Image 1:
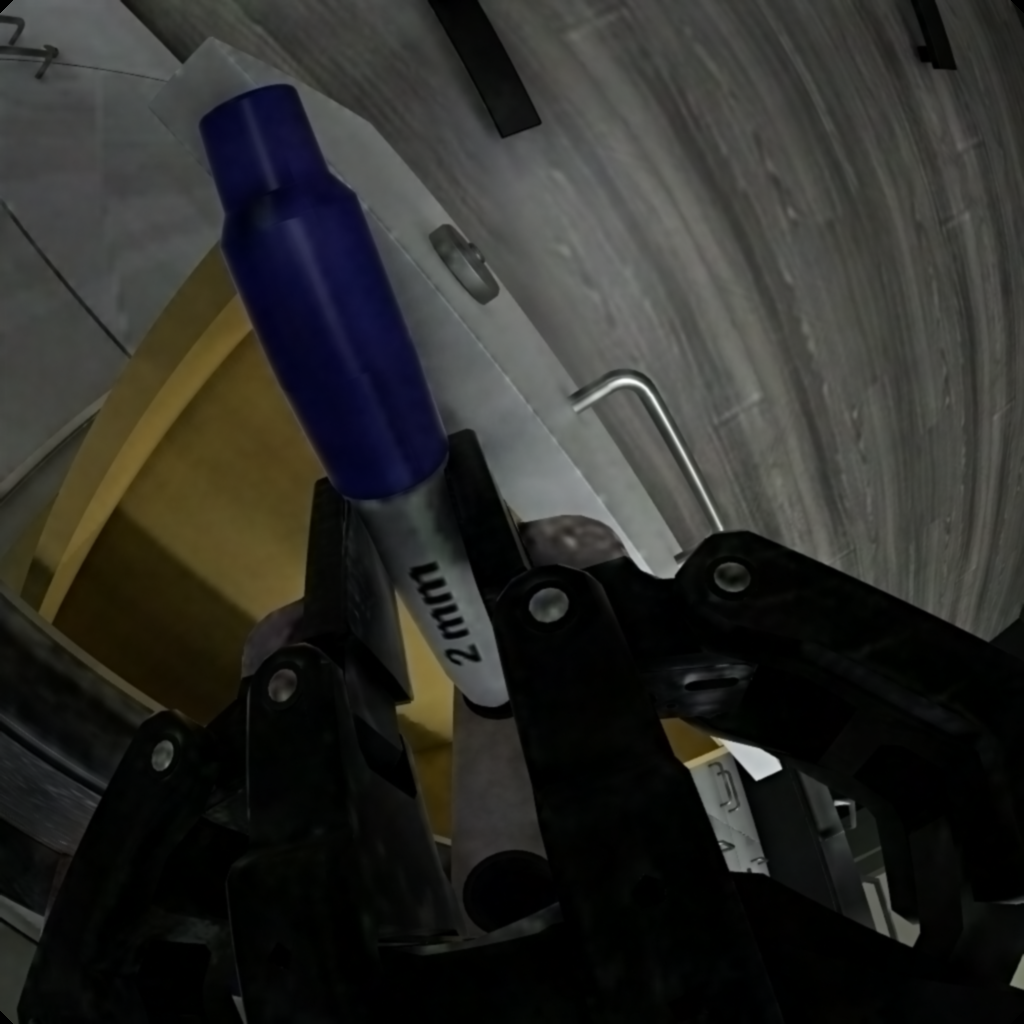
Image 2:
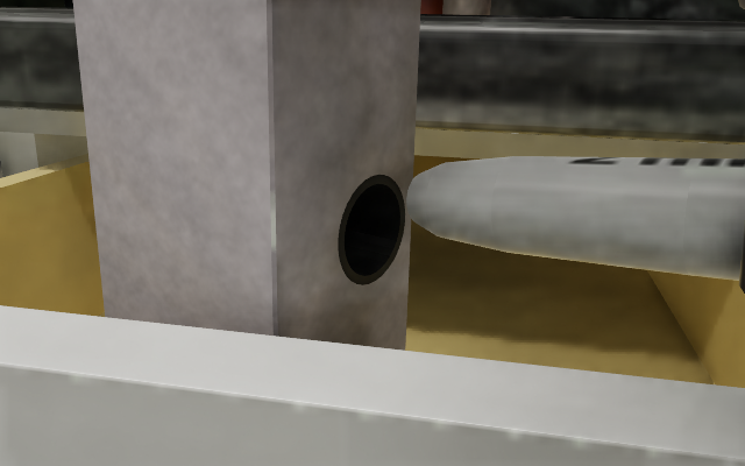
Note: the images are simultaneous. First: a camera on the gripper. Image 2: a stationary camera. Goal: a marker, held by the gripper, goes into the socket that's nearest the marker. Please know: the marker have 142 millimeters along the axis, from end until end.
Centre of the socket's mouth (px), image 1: (501, 686)
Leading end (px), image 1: (495, 691)
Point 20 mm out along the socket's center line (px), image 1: (486, 649)
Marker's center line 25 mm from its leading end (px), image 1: (472, 647)
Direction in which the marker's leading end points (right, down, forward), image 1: [0.19, 0.72, 0.67]
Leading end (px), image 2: (418, 198)
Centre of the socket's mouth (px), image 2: (373, 230)
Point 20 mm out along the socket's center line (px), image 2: (455, 248)
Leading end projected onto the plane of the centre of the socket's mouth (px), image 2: (374, 190)
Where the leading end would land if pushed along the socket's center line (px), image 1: (503, 710)

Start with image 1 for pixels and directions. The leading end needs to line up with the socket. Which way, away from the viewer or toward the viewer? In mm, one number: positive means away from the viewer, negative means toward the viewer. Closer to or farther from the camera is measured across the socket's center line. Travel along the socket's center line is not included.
8.6

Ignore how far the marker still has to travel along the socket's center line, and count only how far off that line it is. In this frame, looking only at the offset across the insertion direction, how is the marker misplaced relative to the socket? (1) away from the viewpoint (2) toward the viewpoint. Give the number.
2

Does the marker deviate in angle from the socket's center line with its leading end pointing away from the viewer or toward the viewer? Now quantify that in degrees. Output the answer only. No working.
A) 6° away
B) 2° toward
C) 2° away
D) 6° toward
A

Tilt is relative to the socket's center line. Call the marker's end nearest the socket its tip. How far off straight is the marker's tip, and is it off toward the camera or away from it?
6°, away from the camera
